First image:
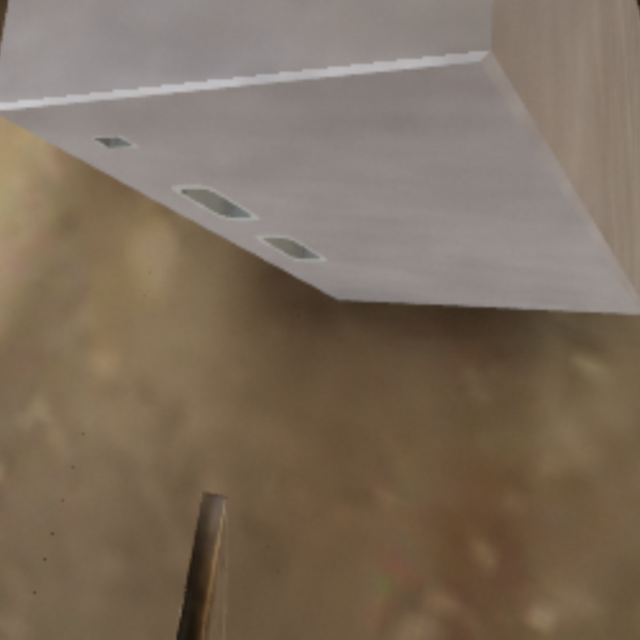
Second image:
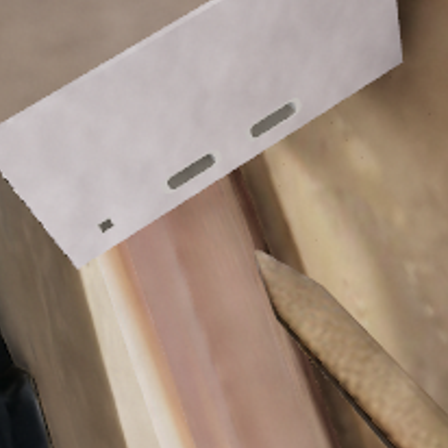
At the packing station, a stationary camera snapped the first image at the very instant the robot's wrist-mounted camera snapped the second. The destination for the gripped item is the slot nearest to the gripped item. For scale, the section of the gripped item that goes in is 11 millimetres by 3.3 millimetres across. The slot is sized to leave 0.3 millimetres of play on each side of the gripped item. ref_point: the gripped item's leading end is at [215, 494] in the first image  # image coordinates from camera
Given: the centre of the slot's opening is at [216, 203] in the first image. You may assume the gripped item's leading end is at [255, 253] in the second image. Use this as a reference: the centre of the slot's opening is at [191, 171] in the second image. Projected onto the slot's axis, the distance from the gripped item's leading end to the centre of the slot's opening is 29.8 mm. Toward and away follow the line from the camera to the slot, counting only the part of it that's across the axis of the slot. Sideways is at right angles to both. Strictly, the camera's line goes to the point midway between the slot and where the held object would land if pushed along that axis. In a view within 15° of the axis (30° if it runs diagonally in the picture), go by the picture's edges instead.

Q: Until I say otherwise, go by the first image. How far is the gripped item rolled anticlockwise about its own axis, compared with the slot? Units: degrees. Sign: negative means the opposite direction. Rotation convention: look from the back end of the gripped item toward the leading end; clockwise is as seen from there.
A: -13.6
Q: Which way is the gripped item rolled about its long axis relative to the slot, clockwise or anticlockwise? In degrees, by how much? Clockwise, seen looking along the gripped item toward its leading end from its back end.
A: Clockwise, 13.6°
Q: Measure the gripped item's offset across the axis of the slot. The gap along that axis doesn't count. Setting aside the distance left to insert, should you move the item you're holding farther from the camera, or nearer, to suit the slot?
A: Farther
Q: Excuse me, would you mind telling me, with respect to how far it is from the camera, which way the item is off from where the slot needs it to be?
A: Too near the camera
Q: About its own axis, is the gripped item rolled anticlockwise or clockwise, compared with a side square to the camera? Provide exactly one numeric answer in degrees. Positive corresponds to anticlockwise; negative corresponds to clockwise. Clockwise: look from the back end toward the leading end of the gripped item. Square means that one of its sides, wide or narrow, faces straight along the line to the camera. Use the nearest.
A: 12.6
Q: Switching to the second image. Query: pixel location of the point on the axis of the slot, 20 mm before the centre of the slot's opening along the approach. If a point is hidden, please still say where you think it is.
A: [240, 230]
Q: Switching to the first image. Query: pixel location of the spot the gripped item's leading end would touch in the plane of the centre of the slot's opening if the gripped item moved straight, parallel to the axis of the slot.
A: [245, 199]
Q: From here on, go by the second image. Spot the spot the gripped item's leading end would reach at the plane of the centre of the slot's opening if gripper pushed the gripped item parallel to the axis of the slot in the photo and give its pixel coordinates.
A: [180, 162]
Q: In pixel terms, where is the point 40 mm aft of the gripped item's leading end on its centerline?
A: [395, 406]
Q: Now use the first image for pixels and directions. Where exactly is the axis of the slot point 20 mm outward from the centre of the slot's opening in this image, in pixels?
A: [196, 389]
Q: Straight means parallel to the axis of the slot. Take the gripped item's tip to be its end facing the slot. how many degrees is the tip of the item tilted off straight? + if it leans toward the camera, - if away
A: +3.7°
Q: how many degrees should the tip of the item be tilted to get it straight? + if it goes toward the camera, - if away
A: -3.7°
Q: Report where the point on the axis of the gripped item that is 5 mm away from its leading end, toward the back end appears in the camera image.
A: [209, 547]
